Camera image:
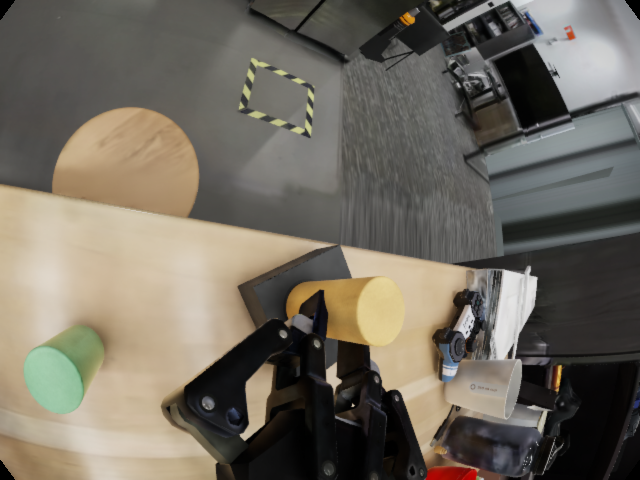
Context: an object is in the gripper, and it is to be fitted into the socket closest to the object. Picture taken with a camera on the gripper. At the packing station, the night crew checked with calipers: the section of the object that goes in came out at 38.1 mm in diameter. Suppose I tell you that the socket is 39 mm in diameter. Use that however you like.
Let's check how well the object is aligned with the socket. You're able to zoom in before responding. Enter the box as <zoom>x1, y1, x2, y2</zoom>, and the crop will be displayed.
<zoom>250, 220, 420, 390</zoom>
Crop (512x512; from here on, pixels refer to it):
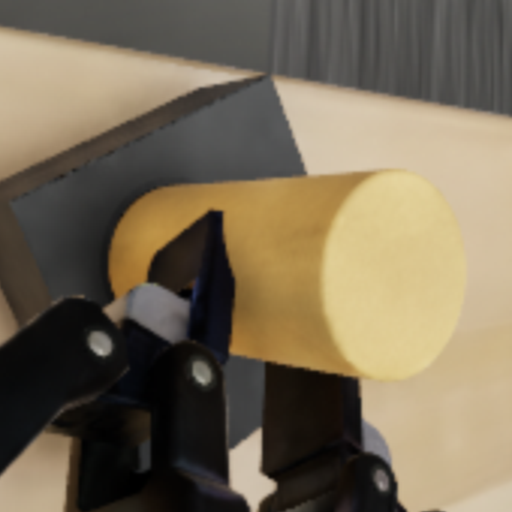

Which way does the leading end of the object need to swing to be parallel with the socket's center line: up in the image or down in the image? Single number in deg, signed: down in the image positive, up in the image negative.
-0.8

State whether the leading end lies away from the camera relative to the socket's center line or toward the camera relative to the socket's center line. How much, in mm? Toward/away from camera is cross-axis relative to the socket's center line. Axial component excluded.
toward, 4.3 mm

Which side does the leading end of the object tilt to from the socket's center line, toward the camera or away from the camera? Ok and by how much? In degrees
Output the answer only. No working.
away, 0.1 deg
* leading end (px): (175, 262)
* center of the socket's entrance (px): (175, 260)
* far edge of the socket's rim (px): (236, 266)
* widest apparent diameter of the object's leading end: 152 px
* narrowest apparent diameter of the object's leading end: 129 px
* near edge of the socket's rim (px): (108, 251)
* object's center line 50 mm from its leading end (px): (312, 272)
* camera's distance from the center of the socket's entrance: 20.8 cm
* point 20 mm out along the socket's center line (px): (221, 265)
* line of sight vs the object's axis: 32.6 deg
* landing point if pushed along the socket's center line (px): (161, 260)
